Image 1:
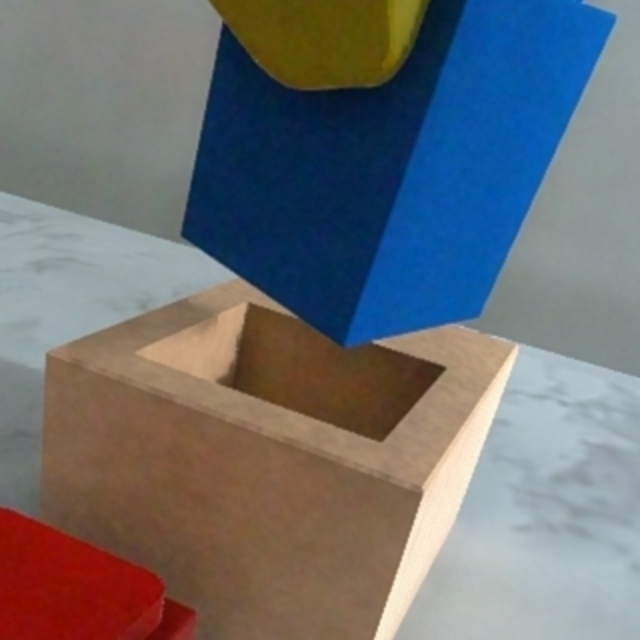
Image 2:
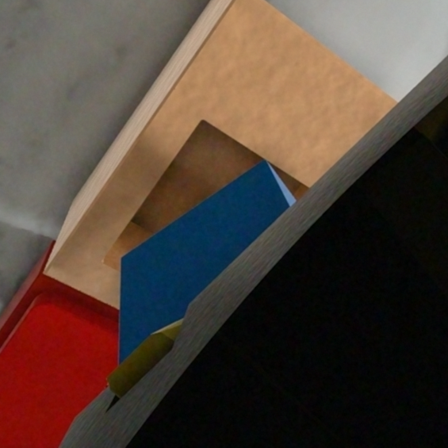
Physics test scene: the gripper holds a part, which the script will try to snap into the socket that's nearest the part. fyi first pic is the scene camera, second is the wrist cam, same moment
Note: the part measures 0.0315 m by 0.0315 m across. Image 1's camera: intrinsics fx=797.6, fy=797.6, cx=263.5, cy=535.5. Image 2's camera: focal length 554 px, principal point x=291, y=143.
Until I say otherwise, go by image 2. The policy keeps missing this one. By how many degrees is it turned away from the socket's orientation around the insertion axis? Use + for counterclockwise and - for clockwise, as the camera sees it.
-20°
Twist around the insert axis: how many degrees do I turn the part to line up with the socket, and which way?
20°, counterclockwise
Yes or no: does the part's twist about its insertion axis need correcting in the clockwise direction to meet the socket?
No
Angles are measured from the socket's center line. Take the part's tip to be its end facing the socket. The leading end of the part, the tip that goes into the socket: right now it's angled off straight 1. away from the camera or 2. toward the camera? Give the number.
2
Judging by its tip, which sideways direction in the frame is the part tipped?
Left
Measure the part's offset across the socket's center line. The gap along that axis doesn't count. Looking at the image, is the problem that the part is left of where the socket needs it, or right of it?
It's right of it.
